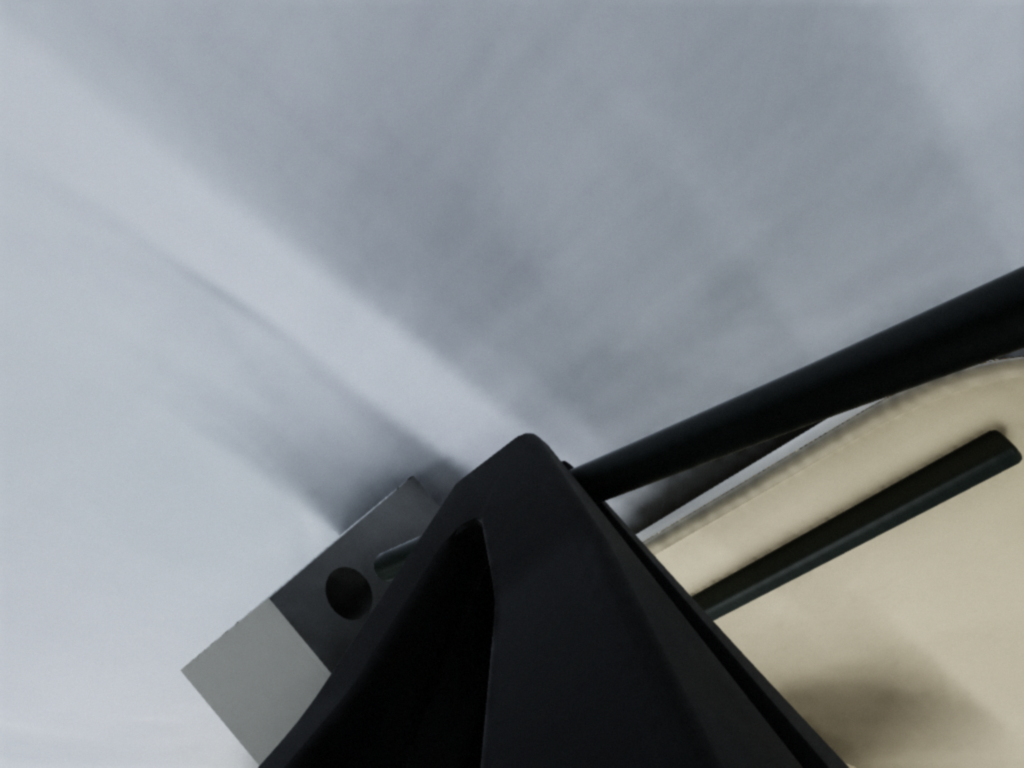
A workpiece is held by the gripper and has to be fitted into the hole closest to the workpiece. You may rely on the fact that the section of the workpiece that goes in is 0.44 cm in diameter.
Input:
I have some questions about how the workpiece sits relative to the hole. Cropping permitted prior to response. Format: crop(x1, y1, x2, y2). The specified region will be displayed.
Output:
crop(310, 530, 430, 650)
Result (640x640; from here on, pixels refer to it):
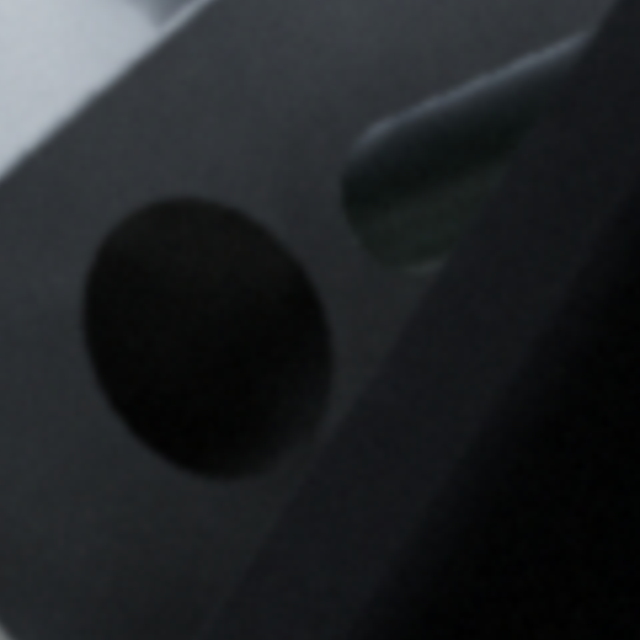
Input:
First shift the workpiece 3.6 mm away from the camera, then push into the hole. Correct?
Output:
No. That move goes the wrong way. Tilt the workpiece's back end 9° up in the image and 12° away from the camera, pivoting on its leading end. Shift the workpiece 3.6 mm toward the camera. Then slide it straight in.
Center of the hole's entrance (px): x=211, y=335
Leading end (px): x=389, y=202
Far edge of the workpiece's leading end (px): x=441, y=165
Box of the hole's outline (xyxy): [82, 197, 333, 479]
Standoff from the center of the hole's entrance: 4.9 mm
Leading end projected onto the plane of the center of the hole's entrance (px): x=289, y=276
